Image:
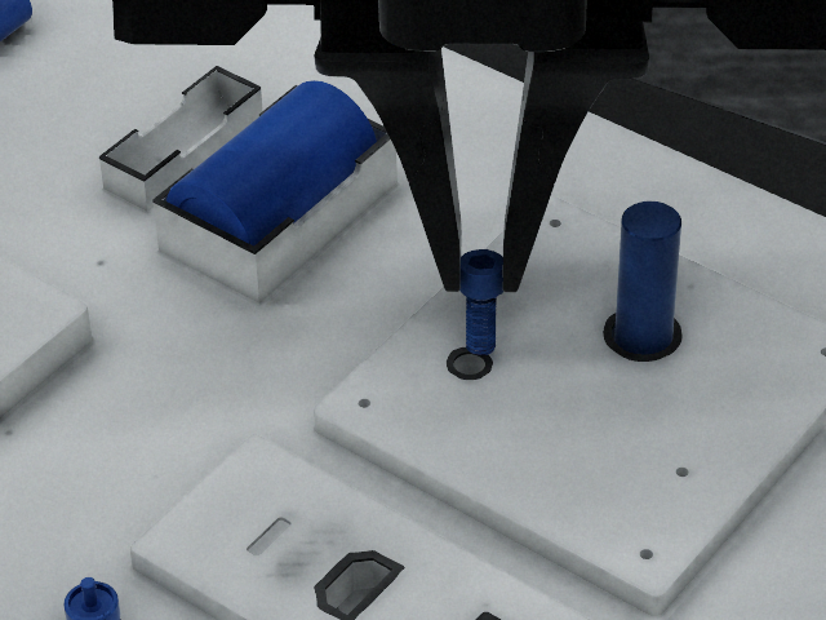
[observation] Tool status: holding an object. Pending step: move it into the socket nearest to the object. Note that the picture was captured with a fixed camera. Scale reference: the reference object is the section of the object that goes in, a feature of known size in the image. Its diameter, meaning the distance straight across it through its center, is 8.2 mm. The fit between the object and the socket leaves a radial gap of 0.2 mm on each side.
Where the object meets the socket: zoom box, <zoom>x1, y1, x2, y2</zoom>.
<zoom>390, 240, 550, 400</zoom>
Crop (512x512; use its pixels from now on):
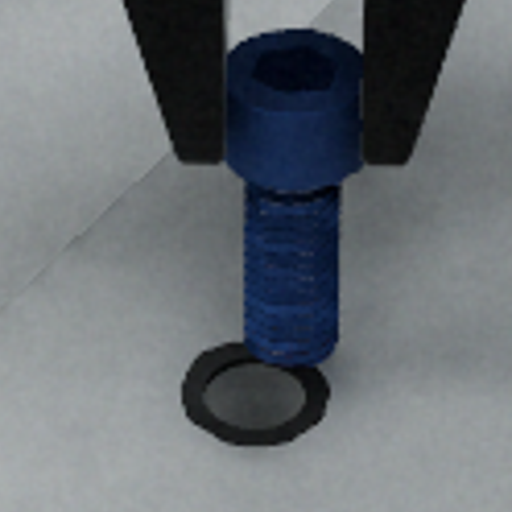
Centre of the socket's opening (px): [255, 392]
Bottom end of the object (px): [291, 343]
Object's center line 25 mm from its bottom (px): [296, 103]
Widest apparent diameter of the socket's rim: 102 px
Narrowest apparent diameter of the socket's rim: 72 px
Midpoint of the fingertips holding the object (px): [307, 149]
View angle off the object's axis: 53.6°
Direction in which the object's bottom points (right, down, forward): [0.00, 0.81, 0.58]
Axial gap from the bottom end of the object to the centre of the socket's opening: 1 mm
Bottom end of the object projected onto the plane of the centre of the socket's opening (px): [291, 353]
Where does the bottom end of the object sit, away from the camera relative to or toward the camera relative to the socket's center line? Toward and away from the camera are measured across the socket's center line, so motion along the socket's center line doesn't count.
Away
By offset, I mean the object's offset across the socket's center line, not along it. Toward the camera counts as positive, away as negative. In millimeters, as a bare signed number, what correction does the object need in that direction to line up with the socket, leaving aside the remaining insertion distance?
5
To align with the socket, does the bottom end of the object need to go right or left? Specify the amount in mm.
Left, 3 mm
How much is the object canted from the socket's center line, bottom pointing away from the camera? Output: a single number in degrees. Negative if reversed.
-8.0
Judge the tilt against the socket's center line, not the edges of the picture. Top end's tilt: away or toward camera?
away
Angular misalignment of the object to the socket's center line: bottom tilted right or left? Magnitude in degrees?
Left, 0.7°
